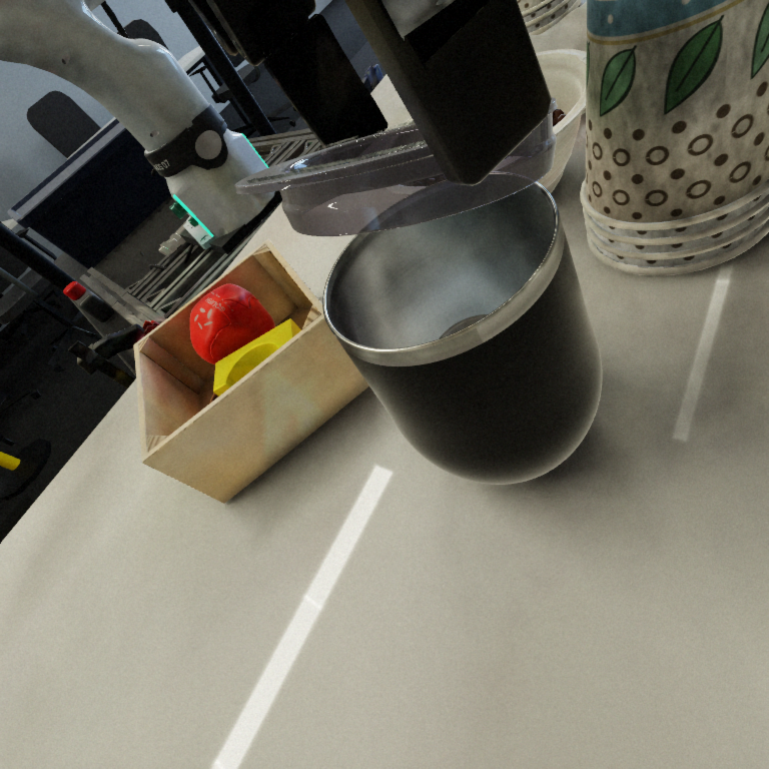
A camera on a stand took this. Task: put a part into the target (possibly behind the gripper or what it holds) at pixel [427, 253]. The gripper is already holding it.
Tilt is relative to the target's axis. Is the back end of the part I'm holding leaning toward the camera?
No.
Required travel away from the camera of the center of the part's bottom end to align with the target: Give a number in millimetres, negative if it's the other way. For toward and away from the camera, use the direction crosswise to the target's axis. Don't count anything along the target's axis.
-0.6
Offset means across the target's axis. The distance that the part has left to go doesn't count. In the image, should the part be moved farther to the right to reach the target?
No
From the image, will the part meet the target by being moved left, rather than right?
Yes
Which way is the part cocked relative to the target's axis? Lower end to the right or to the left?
left
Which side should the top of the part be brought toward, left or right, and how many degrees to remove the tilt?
Left, 16°
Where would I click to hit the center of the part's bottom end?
(414,193)
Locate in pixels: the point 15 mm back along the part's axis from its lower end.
(404,134)
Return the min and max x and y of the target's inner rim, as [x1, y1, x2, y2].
[325, 174, 553, 347]
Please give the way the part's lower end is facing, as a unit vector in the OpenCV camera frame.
[0.22, 0.81, 0.54]
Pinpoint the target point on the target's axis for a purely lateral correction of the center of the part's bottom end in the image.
(402,201)
